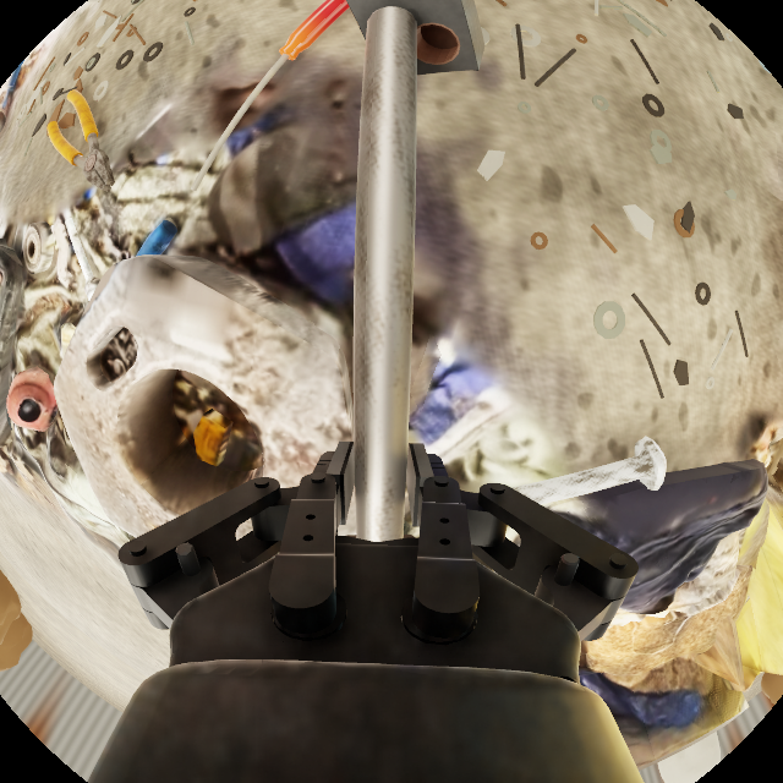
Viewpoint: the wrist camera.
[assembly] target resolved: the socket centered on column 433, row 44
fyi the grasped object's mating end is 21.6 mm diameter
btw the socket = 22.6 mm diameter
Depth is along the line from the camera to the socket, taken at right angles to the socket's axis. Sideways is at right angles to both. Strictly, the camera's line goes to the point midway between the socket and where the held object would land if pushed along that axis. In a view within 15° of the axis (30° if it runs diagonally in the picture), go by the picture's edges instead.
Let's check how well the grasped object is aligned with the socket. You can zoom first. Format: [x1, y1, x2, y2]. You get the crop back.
[290, 0, 510, 220]
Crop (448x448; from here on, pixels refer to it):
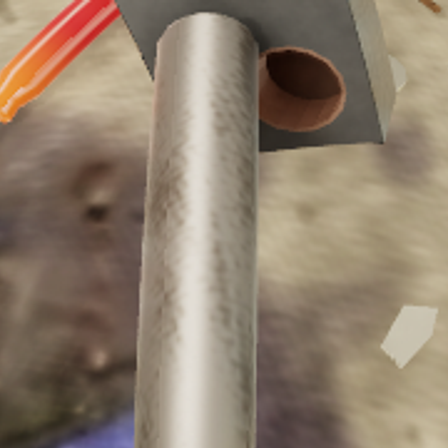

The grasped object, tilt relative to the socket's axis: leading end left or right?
Left

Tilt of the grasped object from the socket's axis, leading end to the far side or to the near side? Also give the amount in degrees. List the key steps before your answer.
Leading end at [207, 41]
50 mm back along its center line: [202, 196]
If it were straight, that would be at [134, 109]
The difference has a component of 59.5 px to the far side
At about 4.29 px/mm, that's 59.5 / 4.29 = 13.9 mm
Its back end leans asin(13.9 / 50) = 16° that way, so its leading end points to the near side
=> 16 degrees to the near side

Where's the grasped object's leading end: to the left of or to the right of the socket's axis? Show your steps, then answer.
Leading end at [207, 41], socket at [292, 89]
Gap along the axis ≈ 5.7 mm
Pushed straight in, it lands at [214, 35]
Its miss has a component of 96.3 px left
Scale that way ≈ 4.18 px/mm
Offset = 96.3 / 4.18 = 23.0 mm
=> Left
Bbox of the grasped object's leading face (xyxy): [160, 12, 255, 68]
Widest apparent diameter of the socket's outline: 98 px
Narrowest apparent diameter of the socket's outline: 76 px
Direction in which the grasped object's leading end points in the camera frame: [0.02, -0.96, -0.26]
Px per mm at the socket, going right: 4.1
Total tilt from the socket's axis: 30 degrees
